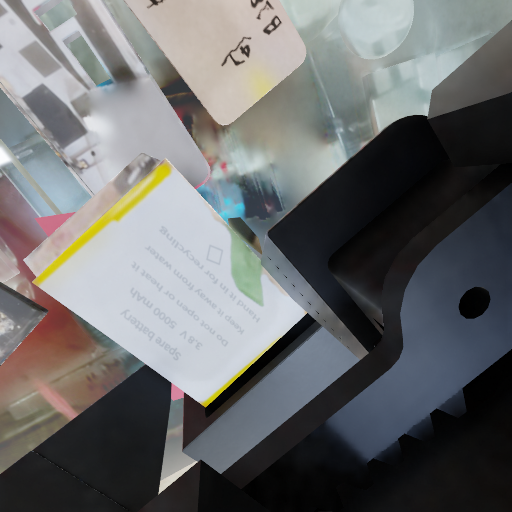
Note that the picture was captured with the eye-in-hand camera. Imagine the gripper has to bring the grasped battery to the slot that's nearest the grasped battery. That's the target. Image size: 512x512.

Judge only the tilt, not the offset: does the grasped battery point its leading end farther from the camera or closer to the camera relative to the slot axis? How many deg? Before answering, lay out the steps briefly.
If it were straight, the grasped battery would be seen about 56° from end-on
It's seen about 56° from end-on
Its back end leans 56 - 56 = 0°
Answer: 0 deg

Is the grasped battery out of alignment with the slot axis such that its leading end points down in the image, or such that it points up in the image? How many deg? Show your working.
Leading end at (256, 358)
50 mm back along its center line: (171, 283)
If it were straight, that would be at (172, 281)
The difference has a component of 1.9 px down in the image
At about 2.77 px/mm, that's 1.9 / 2.77 = 0.7 mm
Its back end leans asin(0.7 / 50) = 1° that way, so its leading end points up in the image
Answer: up, 1 deg

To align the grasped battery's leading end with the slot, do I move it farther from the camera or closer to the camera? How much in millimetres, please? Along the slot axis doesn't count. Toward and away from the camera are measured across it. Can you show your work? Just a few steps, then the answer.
Leading end at (256, 358), slot at (260, 362)
Gap along the axis ≈ 3.0 mm
Pushed straight in, it lands at (260, 362)
Its miss has a component of 0.6 px closer to the camera
Scale that way ≈ 1.36 px/mm
Offset = 0.6 / 1.36 = 0.4 mm
Answer: farther, 0.4 mm
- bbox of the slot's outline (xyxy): [204, 309, 319, 419]
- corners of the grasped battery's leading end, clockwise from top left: (206, 399), (304, 311), (308, 315), (207, 407)
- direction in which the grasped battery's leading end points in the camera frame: [0.64, 0.69, 0.35]
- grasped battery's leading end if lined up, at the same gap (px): (255, 358)
